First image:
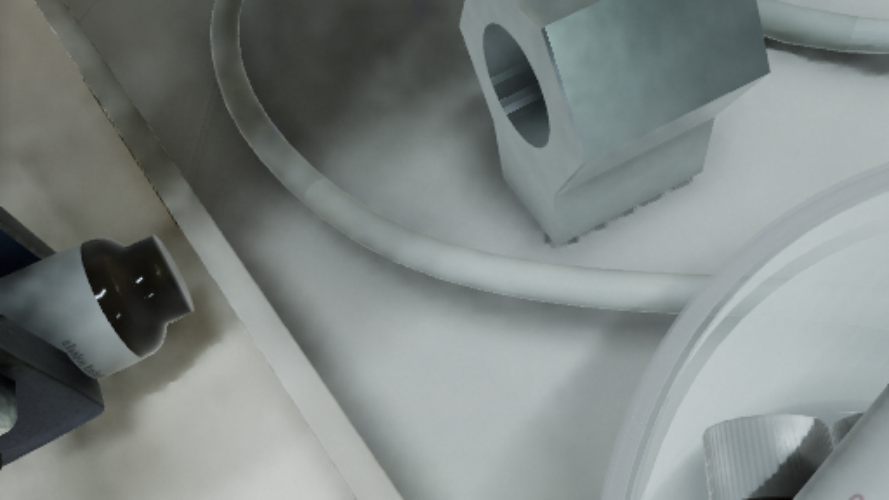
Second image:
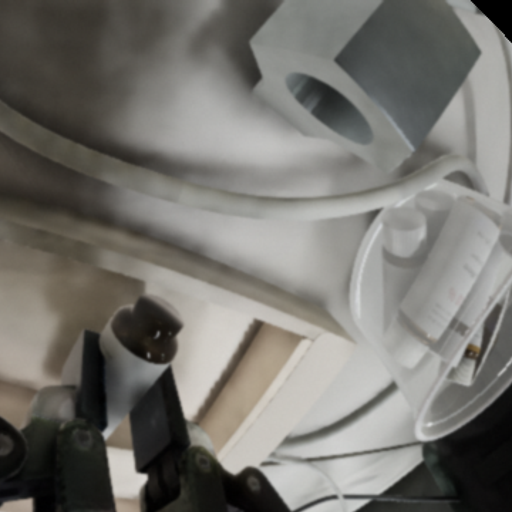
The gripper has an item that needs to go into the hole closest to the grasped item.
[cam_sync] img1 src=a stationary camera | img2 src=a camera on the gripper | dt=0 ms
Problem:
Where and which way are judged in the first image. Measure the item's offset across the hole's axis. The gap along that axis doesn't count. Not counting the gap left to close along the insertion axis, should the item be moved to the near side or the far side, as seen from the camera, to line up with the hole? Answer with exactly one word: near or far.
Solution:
near
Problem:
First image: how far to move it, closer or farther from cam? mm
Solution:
closer, 4.5 mm
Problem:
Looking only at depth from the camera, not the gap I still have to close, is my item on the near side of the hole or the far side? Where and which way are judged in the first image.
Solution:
It's on the far side.
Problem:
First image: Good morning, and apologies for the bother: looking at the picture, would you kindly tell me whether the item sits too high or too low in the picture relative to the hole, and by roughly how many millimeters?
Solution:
Too low, by 4.2 mm
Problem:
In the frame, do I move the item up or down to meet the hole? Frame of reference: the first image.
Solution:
up
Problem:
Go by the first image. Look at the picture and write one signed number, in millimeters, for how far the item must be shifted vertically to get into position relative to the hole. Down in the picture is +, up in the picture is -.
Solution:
-4.2 mm
